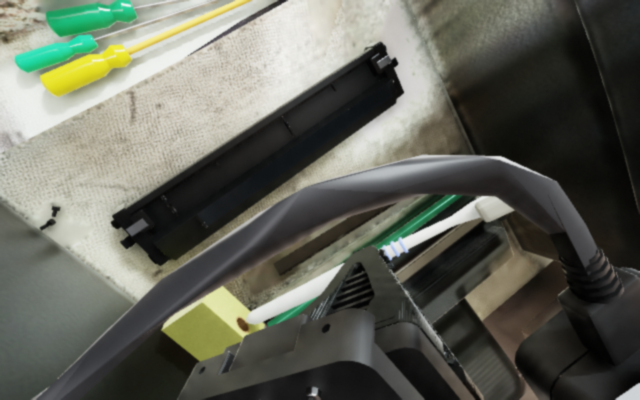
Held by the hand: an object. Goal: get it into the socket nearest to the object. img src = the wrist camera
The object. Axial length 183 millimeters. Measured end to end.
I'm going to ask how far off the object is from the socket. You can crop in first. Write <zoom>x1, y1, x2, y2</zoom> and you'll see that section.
<zoom>200, 270, 300, 370</zoom>
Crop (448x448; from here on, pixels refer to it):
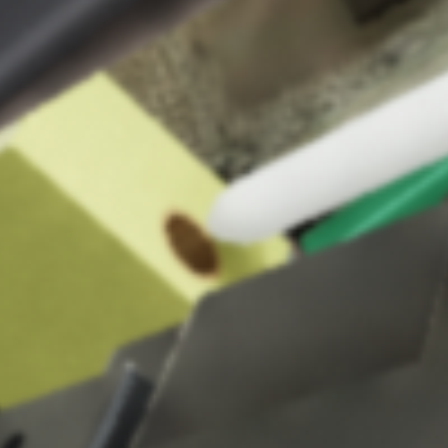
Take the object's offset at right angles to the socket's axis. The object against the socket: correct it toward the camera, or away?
away
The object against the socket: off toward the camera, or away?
toward the camera
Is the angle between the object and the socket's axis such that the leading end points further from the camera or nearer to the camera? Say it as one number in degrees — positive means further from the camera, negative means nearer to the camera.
0
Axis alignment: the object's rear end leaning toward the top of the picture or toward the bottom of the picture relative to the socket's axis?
Down
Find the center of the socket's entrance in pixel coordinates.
(191, 245)
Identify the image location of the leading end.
(214, 228)
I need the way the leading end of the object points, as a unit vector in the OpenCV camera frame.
[-0.80, 0.49, 0.34]
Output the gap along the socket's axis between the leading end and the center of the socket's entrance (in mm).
6.9 mm
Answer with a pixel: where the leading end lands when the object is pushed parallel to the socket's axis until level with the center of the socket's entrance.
(183, 247)
